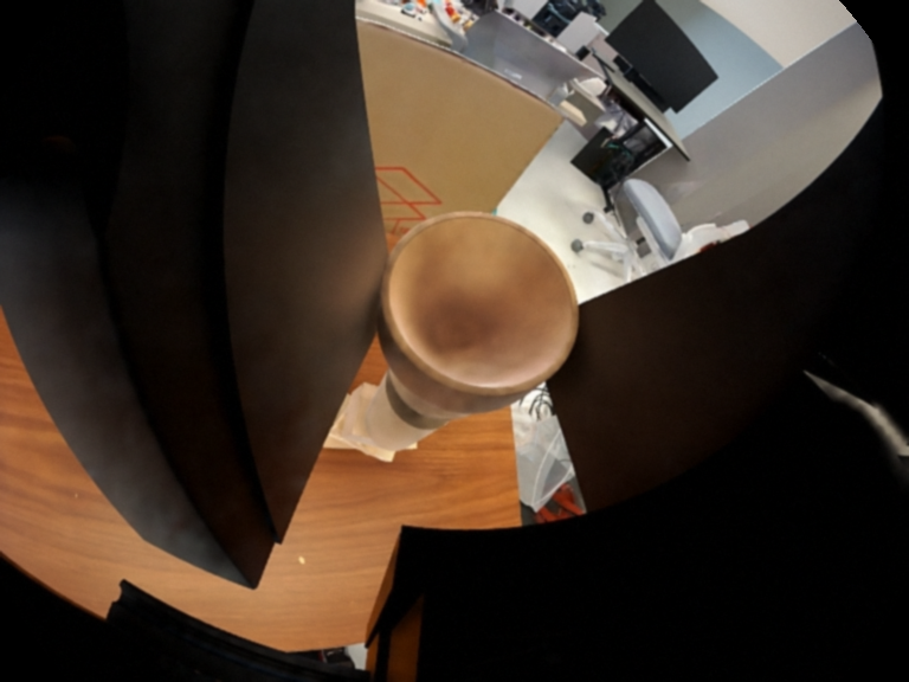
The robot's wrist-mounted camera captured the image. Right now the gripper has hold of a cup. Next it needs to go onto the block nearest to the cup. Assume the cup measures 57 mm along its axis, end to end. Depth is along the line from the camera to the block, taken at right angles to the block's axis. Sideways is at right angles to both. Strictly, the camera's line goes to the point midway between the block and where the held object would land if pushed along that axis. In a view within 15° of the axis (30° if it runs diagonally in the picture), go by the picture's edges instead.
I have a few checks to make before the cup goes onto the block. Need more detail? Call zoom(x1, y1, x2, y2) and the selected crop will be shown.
zoom(310, 170, 680, 540)
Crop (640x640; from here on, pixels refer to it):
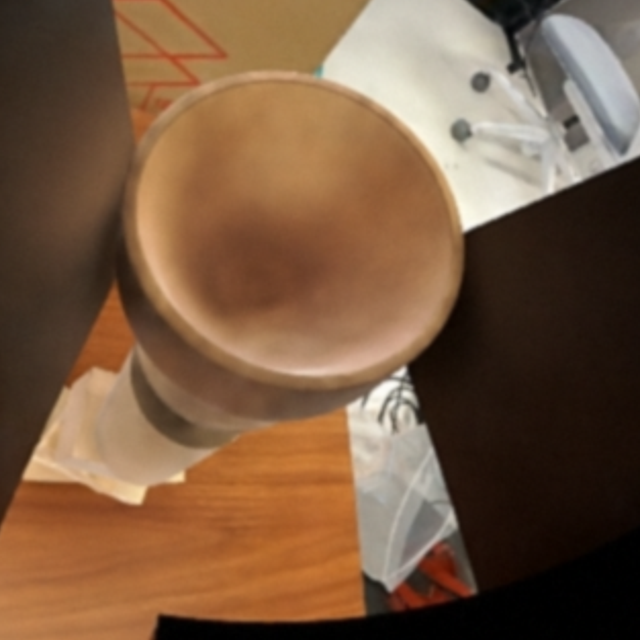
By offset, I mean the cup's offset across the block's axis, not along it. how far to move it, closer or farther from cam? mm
closer, 7.5 mm
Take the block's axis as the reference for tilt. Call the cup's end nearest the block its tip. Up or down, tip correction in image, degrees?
Up 8.9°
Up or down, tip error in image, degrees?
Down 8.9°
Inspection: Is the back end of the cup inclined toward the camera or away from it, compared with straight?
The back end is inclined 17.0° toward the camera.
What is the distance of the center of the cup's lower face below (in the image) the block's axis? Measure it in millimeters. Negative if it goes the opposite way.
-4.7
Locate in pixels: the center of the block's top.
[199, 376]
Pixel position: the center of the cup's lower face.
[232, 336]
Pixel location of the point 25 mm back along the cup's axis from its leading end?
[255, 296]
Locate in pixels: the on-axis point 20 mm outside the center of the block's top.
[245, 355]
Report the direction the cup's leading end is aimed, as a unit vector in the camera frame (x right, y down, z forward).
[-0.19, 0.33, 0.92]
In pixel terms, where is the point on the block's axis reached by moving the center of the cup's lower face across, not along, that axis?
[215, 369]
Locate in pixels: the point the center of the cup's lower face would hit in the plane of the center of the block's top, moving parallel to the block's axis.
[216, 344]
